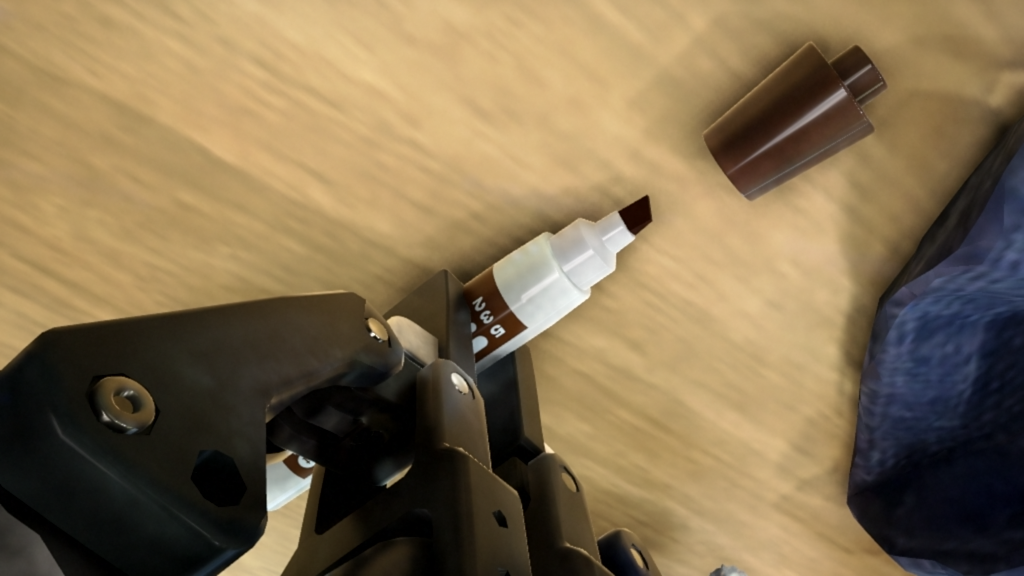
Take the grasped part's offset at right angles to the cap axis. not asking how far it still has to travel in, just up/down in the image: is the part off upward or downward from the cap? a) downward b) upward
b
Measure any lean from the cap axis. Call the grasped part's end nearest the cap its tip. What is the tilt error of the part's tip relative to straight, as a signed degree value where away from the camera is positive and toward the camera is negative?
+6°
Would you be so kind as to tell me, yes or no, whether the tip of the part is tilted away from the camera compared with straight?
Yes
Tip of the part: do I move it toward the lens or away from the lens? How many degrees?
Toward the lens, 6°
